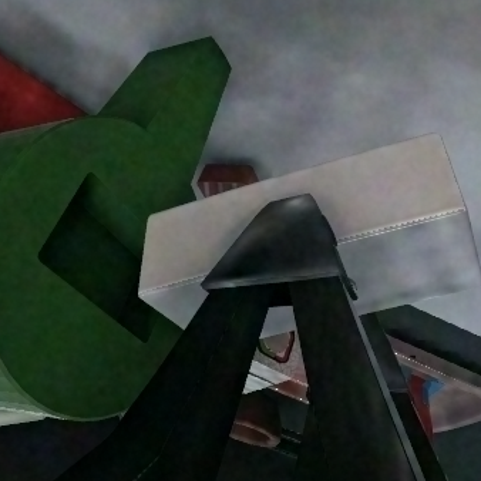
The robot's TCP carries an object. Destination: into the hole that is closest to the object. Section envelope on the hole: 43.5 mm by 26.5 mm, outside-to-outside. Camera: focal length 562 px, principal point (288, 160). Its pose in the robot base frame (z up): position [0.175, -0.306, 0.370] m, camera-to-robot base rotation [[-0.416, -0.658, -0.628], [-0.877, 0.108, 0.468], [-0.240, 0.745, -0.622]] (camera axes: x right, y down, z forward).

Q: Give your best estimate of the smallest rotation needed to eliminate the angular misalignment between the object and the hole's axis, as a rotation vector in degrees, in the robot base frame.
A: [-17, 0, 4]
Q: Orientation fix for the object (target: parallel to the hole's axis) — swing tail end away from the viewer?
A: no
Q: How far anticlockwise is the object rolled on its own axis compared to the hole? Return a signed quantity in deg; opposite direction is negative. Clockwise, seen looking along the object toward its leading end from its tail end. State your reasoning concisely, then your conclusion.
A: Across its leading end, its midline runs from (176, 327) to (179, 250)
Matched to the hole, that would run from (173, 324) to (182, 253)
So it's rolled about 7° anticlockwise
=> 7
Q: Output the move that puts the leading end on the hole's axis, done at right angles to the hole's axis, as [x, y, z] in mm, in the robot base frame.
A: [11.8, 0.0, -1.1]
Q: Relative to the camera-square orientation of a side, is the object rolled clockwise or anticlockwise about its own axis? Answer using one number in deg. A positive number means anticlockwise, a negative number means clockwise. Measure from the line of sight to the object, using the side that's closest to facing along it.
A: -31
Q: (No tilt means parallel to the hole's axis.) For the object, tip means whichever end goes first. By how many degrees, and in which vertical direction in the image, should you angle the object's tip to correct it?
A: 13° up
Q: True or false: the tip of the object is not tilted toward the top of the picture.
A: True
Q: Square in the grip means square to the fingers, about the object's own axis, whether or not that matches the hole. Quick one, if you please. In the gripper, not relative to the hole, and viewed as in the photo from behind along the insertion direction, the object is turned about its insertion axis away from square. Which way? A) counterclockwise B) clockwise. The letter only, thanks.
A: A
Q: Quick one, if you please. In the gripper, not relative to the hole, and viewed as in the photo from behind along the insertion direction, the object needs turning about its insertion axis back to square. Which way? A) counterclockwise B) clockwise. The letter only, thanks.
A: B
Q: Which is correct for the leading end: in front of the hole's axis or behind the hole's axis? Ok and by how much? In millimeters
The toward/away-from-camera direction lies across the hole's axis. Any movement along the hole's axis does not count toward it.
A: behind, 9.4 mm
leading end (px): (178, 287)
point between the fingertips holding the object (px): (332, 251)
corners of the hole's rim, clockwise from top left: (89, 169), (181, 262), (146, 345), (35, 258)
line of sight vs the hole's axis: 45 deg
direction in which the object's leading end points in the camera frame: [-0.93, 0.28, 0.22]
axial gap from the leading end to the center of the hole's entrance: 12.3 mm
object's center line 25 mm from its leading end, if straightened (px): (258, 286)
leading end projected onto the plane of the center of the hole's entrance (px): (143, 287)
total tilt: 18 deg
